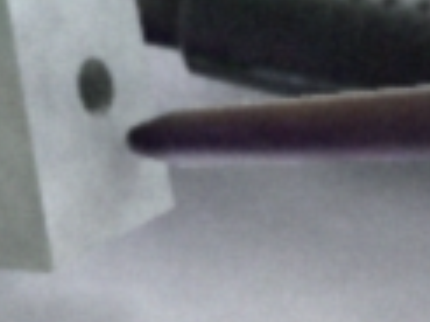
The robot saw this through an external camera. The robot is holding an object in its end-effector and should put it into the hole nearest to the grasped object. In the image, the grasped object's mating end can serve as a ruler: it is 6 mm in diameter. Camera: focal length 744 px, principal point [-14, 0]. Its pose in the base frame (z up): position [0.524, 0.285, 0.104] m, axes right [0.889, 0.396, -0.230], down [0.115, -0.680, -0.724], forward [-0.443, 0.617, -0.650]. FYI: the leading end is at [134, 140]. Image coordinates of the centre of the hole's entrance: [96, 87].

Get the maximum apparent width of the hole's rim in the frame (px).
61 px

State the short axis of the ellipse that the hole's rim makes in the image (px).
35 px

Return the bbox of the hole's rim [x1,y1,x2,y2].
[77, 57, 113, 117]

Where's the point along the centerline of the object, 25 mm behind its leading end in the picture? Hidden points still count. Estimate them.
[375, 125]

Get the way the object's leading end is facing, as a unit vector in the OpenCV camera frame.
[-0.72, 0.18, 0.67]

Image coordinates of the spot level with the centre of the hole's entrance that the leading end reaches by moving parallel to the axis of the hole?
[124, 141]

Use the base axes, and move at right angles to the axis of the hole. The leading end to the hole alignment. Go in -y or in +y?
+y

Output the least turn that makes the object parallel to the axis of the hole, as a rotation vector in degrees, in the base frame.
[0, 0, 0]

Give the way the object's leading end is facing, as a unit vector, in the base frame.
[-0.92, 0.01, -0.40]

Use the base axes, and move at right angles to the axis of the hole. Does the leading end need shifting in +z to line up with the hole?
Yes

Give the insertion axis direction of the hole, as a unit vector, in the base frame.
[-0.92, 0.00, -0.40]

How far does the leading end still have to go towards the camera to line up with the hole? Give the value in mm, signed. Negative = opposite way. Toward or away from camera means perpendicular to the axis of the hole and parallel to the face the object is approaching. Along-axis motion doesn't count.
4

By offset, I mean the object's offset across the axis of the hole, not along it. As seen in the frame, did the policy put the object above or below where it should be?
Below

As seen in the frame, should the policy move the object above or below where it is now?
Above
